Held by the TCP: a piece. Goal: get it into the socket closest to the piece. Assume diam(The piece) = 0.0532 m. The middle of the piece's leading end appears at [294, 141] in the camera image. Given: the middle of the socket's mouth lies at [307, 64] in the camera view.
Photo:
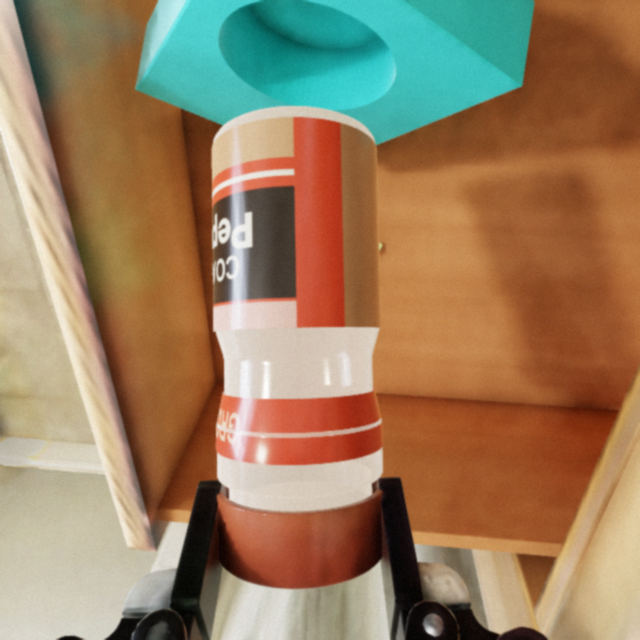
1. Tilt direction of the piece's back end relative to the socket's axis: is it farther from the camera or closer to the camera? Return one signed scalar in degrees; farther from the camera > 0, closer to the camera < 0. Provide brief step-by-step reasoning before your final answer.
If it were straight, the piece would be seen about 68° from end-on
It's seen about 66° from end-on
Its back end leans 68 - 66 = 2° closer to the camera, so its leading end points farther from the camera
=> -2
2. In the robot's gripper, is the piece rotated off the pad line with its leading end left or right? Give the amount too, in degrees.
0°
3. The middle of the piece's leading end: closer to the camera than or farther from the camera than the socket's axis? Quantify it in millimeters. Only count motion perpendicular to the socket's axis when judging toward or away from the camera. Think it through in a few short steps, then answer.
Leading end at [294, 141], socket at [307, 64]
Gap along the axis ≈ 24.8 mm
Pushed straight in, it lands at [306, 68]
Its miss has a component of 4.2 px farther from the camera
Scale that way ≈ 1.73 px/mm
Offset = 4.2 / 1.73 = 2.4 mm
=> Farther, 2.4 mm
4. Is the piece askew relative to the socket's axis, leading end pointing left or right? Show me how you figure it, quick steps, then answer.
Leading end at [294, 141]
50 mm back along its center line: [297, 293]
If it were straight, that would be at [269, 292]
The difference has a component of 27.4 px right
At about 3.1 px/mm, that's 27.4 / 3.1 = 8.8 mm
Its back end leans asin(8.8 / 50) = 10° that way, so its leading end points left
=> Left
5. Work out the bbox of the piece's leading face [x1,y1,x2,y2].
[215, 102, 372, 170]
